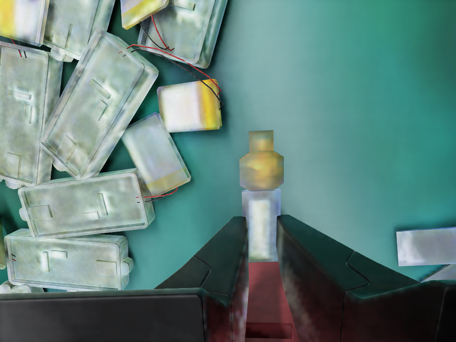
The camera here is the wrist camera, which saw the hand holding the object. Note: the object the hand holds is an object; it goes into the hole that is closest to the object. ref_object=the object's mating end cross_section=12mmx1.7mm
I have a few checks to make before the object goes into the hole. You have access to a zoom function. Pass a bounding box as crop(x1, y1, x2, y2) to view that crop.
crop(90, 62, 370, 342)
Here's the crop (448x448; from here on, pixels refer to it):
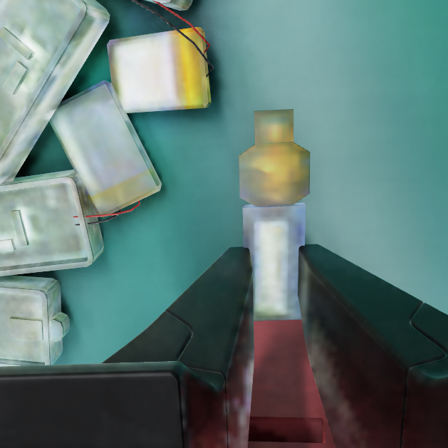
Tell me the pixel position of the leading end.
(273, 318)
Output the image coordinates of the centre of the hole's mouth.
(277, 429)
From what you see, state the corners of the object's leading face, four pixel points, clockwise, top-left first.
(244, 317), (302, 315), (303, 319), (245, 321)
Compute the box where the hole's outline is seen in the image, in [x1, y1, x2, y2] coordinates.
[228, 416, 325, 443]
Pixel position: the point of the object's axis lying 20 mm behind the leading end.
(273, 231)
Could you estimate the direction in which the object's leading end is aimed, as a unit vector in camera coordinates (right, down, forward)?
[0.04, 0.94, 0.35]
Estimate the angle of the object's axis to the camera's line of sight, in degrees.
55 deg
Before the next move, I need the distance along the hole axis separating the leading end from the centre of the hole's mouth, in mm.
17 mm
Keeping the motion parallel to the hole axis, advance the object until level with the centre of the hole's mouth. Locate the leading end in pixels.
(276, 392)
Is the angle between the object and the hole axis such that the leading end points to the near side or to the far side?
far side
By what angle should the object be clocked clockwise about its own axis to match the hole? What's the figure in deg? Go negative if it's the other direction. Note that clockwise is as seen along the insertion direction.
7
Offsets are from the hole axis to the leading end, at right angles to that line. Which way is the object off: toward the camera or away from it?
Away from the camera, 12 mm.
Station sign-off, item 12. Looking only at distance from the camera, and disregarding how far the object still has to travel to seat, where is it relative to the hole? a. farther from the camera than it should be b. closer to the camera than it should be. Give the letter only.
a
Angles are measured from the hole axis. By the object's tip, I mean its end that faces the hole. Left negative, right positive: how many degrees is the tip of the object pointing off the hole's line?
-2°
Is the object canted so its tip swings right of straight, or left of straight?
Left
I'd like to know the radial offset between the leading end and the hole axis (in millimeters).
12 mm
